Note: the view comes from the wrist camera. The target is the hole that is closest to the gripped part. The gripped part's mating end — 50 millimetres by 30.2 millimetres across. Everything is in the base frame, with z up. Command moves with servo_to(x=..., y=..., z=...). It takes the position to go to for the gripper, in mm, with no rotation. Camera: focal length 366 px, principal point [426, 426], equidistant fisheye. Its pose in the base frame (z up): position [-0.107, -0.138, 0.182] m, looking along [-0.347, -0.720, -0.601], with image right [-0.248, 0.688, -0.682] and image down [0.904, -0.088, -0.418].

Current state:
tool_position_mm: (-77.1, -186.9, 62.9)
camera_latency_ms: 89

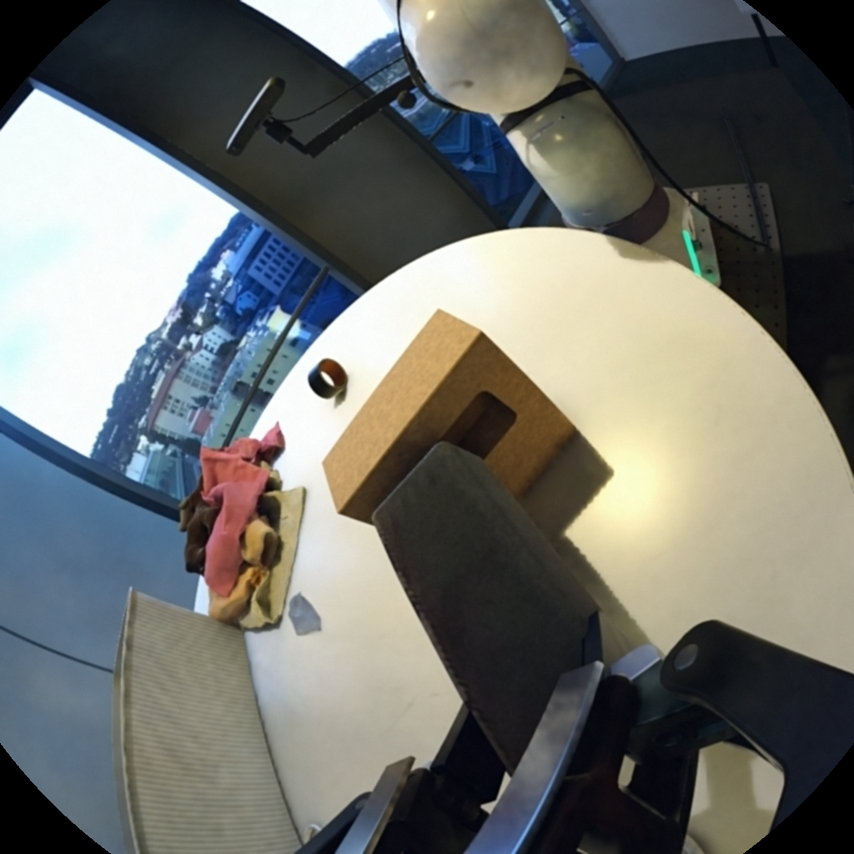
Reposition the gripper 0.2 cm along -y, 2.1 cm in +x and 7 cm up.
servo_to(x=-56.1, y=-188.9, z=132.9)
